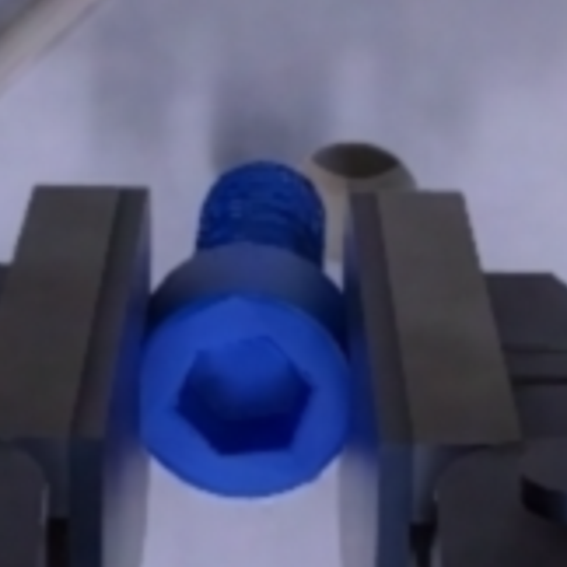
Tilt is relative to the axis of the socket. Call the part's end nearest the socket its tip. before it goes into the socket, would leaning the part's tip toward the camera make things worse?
no

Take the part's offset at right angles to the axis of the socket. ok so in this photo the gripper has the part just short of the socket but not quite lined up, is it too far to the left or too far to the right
too far to the left

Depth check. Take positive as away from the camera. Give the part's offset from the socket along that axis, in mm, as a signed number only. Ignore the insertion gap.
-0.6
